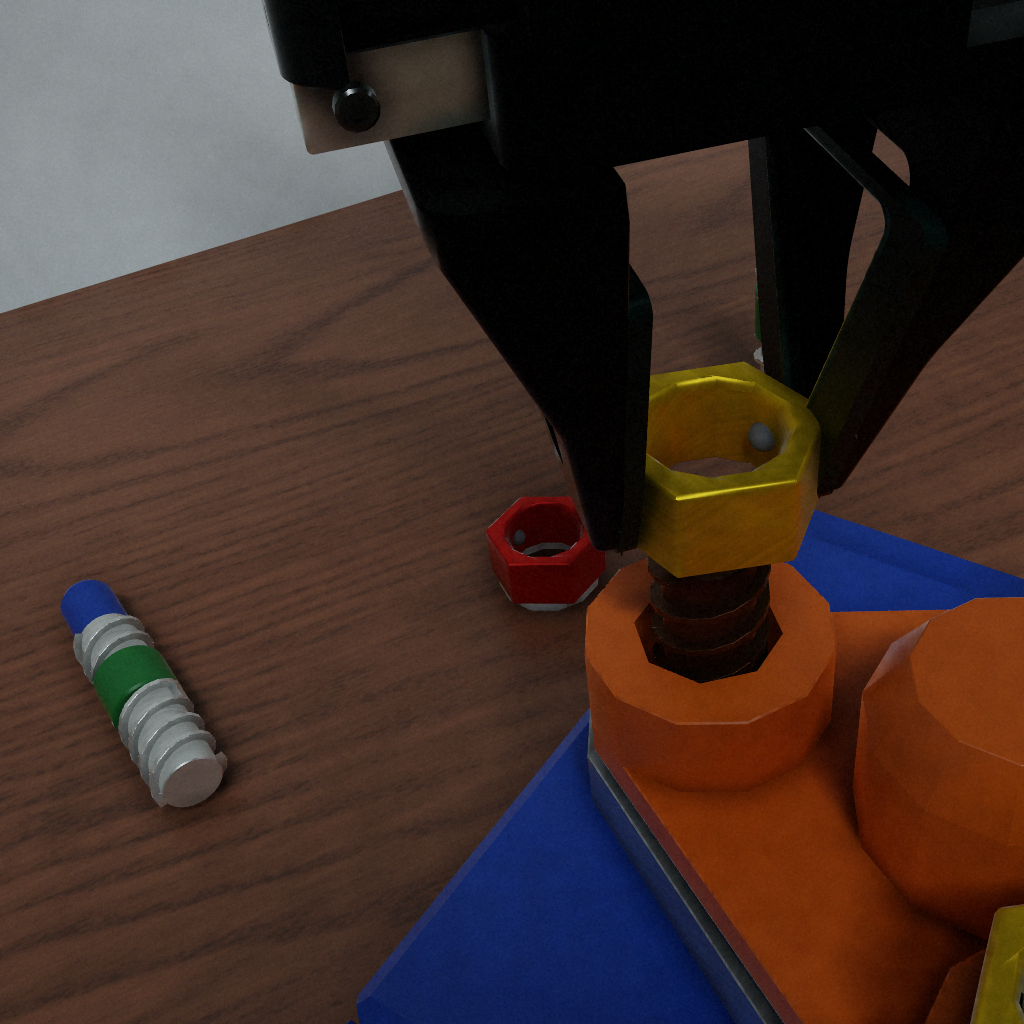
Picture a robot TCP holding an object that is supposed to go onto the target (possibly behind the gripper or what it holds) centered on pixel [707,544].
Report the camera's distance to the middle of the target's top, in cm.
21.4 cm
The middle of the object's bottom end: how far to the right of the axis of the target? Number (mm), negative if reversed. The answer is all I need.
+0.8
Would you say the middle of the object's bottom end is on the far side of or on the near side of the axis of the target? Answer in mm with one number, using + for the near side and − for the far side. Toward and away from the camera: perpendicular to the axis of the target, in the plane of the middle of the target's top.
+5.3
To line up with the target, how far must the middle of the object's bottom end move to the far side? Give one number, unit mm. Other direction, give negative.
+5.3
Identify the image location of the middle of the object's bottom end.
(712,506)
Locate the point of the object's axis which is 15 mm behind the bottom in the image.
(712,429)
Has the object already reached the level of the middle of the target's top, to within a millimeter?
no
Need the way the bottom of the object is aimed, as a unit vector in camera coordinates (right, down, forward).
[0.10, 0.75, 0.66]
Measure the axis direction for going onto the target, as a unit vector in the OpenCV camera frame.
[0.11, 0.75, 0.65]
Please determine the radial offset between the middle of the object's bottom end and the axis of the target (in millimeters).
5.3 mm
